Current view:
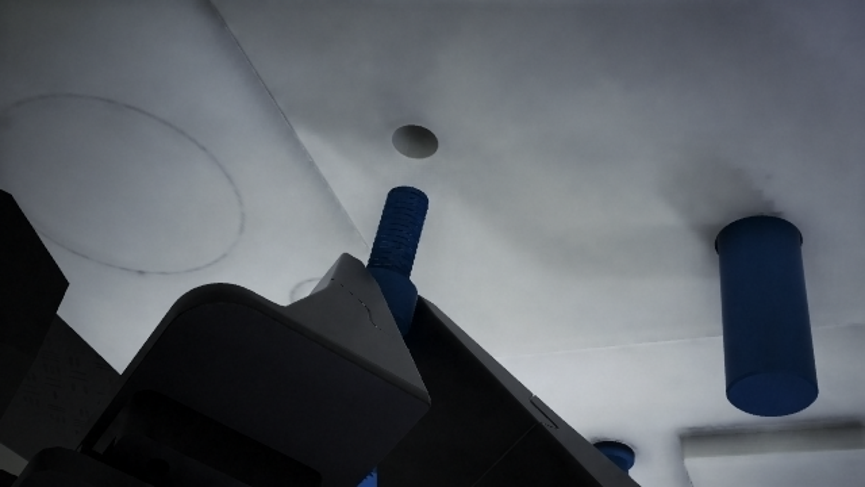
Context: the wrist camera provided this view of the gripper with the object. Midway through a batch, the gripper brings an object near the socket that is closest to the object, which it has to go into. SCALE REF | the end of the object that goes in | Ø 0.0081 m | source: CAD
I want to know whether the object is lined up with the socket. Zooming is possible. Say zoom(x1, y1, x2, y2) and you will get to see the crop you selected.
zoom(320, 70, 590, 340)
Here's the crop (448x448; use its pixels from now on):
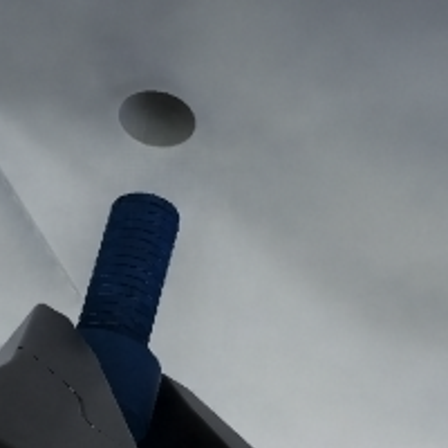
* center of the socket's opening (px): (156, 120)
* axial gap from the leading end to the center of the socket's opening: 10.4 mm
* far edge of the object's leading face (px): (142, 233)
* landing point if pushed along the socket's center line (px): (159, 149)
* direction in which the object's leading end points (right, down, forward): [0.20, -0.81, 0.55]
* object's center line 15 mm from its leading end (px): (116, 320)
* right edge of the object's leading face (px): (180, 222)

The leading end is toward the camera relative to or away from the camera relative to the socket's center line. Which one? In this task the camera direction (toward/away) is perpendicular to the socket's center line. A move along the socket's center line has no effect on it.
away
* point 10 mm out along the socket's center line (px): (143, 182)

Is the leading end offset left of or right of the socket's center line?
right
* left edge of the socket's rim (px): (118, 112)

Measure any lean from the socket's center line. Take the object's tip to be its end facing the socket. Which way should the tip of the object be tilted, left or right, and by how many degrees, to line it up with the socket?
Left, 3 degrees
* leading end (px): (146, 213)

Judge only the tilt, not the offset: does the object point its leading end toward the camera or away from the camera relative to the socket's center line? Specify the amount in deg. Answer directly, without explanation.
6° toward

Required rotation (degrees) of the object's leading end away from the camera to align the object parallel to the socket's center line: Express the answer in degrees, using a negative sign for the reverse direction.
6
